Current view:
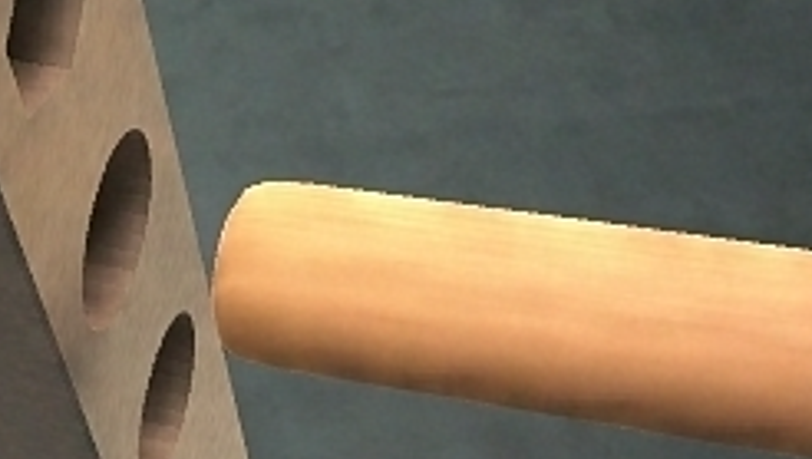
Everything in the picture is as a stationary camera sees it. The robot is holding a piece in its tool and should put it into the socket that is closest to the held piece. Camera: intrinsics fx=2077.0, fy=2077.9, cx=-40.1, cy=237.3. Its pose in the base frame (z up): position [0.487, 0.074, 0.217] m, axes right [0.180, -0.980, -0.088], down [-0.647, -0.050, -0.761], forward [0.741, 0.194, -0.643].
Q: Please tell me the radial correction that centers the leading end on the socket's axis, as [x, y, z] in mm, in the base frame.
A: [3.2, -0.7, -1.4]
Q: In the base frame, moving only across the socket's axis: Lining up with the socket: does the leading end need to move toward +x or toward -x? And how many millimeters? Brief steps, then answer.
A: Move toward the bottom of the picture ≈ -1.2 mm, along [-0.66, 0.14, -0.74]
Move away from the viewer ≈ 3.4 mm, along [0.72, -0.16, -0.67]
x: -1.2 × -0.66 + 3.4 × 0.72 = 3.2 mm
So: +x, 3.2 mm
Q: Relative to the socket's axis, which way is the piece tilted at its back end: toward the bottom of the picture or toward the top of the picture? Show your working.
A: Leading end at [233, 267]
30 mm back along its center line: [622, 325]
If it were straight, that would be at [620, 344]
The difference has a component of 19.1 px toward the top of the picture
At about 13.45 px/mm, that's 19.1 / 13.45 = 1.4 mm
Its back end leans asin(1.4 / 30) = 3° that way, so its leading end points toward the bottom of the picture
So: Up
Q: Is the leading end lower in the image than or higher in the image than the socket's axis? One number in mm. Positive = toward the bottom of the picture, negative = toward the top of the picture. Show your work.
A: Leading end at [233, 267], socket at [118, 230]
Gap along the axis ≈ 10.9 mm
Pushed straight in, it lands at [104, 242]
Its miss has a component of 14.3 px toward the bottom of the picture
Scale that way ≈ 12.16 px/mm
Offset = 14.3 / 12.16 = 1.2 mm
So: 1.2
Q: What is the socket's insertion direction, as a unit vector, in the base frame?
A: [0.21, 0.98, 0.00]
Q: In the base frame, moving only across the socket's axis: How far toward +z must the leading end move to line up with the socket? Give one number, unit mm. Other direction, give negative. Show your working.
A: Move toward the bottom of the picture ≈ -1.2 mm, along [-0.66, 0.14, -0.74]
Move away from the viewer ≈ 3.4 mm, along [0.72, -0.16, -0.67]
z: -1.2 × -0.74 + 3.4 × -0.67 = -1.4 mm
So: -1.4
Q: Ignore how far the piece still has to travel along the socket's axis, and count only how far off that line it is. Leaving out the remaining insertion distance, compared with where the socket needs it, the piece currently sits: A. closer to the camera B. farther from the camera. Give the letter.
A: A
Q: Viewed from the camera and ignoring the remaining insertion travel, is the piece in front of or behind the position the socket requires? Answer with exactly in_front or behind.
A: in_front
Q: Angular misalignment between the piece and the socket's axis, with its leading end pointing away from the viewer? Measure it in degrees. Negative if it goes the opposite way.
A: 3
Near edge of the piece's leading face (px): [209, 263]
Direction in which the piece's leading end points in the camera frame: [-0.91, -0.14, 0.39]
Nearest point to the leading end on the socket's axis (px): [245, 255]
